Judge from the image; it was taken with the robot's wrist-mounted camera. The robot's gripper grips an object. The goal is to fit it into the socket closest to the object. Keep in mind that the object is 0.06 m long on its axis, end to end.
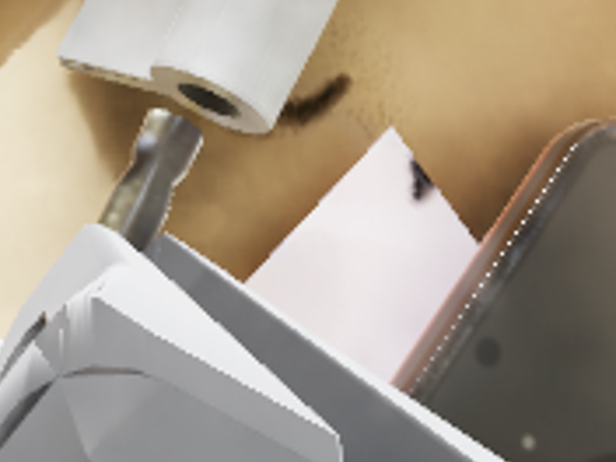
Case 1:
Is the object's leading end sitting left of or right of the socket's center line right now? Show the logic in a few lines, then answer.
Leading end at (179, 118), socket at (208, 100)
Gap along the axis ≈ 2.8 mm
Pushed straight in, it lands at (191, 96)
Its miss has a component of 17.2 px left
Scale that way ≈ 9.22 px/mm
Offset = 17.2 / 9.22 = 1.9 mm
Answer: Left
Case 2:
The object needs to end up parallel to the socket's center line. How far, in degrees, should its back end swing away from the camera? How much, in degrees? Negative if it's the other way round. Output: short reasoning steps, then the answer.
Leading end at (179, 118)
10 mm back along its center line: (139, 199)
If it were straight, that would be at (137, 198)
The difference has a component of 0.2 px closer to the camera
At about 1.77 px/mm, that's 0.2 / 1.77 = 0.1 mm
Its back end leans asin(0.1 / 10) = 1° that way, so its leading end points farther from the camera
Answer: 1
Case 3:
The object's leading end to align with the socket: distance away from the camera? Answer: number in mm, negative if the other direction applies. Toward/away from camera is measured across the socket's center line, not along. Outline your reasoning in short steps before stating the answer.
Leading end at (179, 118), socket at (208, 100)
Gap along the axis ≈ 2.8 mm
Pushed straight in, it lands at (191, 96)
Its miss has a component of 4.6 px farther from the camera
Scale that way ≈ 2.38 px/mm
Offset = 4.6 / 2.38 = 1.9 mm
Answer: -1.9
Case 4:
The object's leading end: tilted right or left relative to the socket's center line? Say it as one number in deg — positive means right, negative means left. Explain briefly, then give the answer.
Leading end at (179, 118)
10 mm back along its center line: (139, 199)
If it were straight, that would be at (137, 198)
The difference has a component of 1.5 px right
At about 9.27 px/mm, that's 1.5 / 9.27 = 0.2 mm
Its back end leans asin(0.2 / 10) = 1° that way, so its leading end points left
Answer: -1
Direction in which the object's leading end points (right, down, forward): [0.46, -0.87, 0.18]
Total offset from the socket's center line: 2.7 mm
